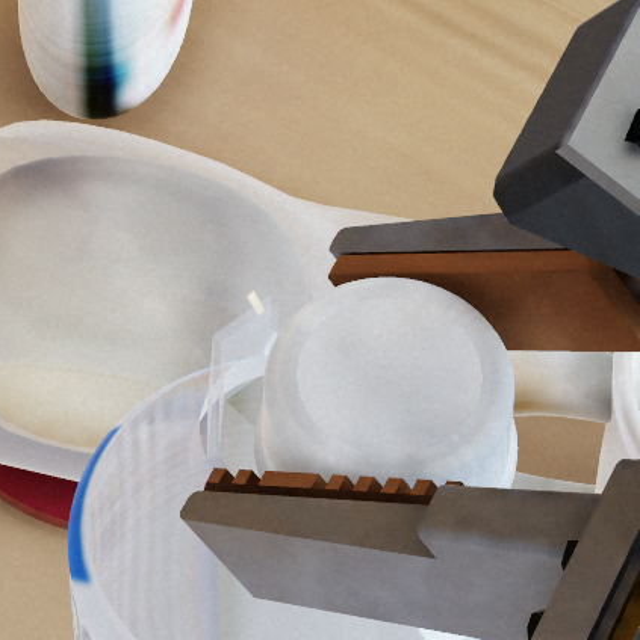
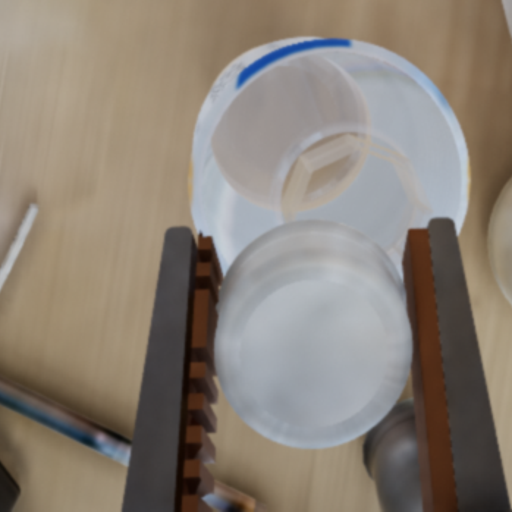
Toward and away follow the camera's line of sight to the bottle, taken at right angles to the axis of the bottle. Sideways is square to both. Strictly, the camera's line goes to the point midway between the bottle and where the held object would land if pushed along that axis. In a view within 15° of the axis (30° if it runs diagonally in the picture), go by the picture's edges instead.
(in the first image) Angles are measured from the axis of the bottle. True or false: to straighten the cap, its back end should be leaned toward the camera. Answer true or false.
false
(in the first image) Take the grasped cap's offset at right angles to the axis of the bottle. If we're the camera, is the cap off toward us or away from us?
toward us
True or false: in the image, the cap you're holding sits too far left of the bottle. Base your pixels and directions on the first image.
False
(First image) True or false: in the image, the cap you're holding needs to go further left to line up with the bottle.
True
